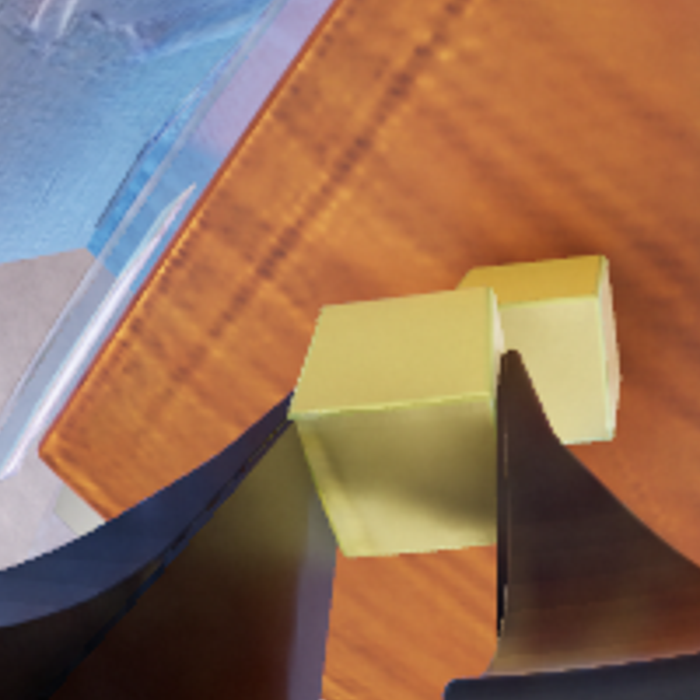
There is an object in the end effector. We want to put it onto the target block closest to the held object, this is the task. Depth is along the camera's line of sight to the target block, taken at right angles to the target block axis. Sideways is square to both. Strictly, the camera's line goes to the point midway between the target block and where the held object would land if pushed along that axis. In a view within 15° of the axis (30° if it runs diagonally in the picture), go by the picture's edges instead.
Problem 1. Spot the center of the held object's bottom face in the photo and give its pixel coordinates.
(423, 368)

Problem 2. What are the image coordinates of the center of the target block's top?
(526, 377)

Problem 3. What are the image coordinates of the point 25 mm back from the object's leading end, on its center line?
(412, 466)

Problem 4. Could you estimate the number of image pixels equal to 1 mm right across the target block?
5.5

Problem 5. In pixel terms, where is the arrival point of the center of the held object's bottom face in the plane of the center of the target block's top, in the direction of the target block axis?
(438, 345)

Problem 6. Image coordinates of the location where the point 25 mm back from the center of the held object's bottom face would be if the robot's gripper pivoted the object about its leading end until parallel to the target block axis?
(382, 430)

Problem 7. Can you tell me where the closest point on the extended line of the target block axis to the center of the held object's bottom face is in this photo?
(517, 403)

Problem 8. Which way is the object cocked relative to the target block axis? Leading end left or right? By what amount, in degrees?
Left, 14 degrees

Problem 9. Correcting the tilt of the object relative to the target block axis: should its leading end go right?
Yes

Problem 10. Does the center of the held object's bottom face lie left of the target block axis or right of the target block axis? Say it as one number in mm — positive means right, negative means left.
-17

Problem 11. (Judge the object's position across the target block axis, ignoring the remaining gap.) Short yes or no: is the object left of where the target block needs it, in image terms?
Yes

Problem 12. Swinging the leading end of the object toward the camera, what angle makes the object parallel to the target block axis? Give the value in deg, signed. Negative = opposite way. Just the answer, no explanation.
-10

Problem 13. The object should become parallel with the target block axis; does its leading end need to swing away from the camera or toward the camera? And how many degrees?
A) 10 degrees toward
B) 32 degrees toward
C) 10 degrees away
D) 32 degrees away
C

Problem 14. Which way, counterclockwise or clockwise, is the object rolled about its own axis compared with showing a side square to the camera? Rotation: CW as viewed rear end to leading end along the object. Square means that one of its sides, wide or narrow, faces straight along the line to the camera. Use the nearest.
Counterclockwise

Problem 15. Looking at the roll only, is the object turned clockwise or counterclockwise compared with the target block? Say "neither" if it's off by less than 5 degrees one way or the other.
neither
